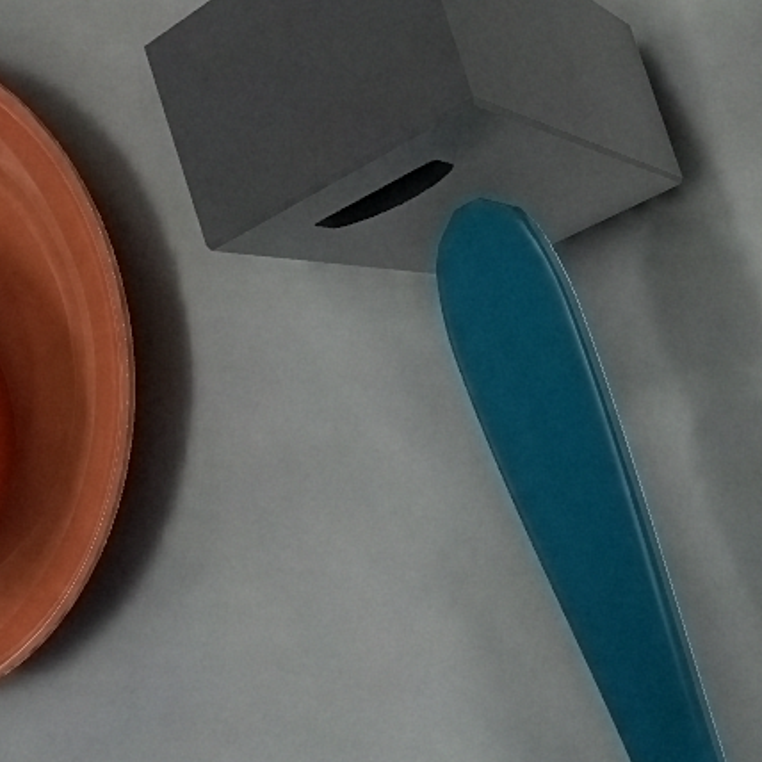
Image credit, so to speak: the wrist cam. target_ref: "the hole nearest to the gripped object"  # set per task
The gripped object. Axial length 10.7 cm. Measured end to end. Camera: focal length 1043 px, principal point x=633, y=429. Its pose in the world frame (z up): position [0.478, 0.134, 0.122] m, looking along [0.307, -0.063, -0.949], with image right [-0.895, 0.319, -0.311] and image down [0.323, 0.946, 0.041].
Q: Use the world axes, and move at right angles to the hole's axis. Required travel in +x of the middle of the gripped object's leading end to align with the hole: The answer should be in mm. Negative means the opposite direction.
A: 8
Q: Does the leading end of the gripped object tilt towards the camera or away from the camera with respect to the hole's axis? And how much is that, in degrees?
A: 1° towards
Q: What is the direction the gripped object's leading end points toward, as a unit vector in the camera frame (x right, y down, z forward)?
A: [-0.37, -0.93, 0.04]
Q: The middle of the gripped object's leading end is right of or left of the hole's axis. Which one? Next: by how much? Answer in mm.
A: 7 mm right
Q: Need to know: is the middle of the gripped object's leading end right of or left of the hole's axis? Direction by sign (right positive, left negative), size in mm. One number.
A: 7
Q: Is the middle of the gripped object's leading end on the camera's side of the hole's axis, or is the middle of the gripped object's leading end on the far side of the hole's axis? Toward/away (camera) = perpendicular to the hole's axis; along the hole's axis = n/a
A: Camera's side
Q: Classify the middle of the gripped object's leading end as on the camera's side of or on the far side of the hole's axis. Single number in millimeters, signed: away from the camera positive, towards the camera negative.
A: -4
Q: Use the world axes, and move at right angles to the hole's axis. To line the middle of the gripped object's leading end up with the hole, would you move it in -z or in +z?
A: -z
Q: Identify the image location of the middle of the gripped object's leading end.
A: x=471, y=205
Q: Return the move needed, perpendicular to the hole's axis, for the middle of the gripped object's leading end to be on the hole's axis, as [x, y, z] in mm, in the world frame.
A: [7.7, 0.0, -0.8]
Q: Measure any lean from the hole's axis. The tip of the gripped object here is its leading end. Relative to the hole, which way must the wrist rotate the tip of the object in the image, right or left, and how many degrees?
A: Right, 3 degrees
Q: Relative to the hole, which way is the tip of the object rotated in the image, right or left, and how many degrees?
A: Left, 3 degrees
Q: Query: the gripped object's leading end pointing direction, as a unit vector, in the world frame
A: [0.05, -1.00, 0.04]
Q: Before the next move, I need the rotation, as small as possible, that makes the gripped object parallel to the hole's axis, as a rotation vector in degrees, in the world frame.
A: [2, 0, -3]
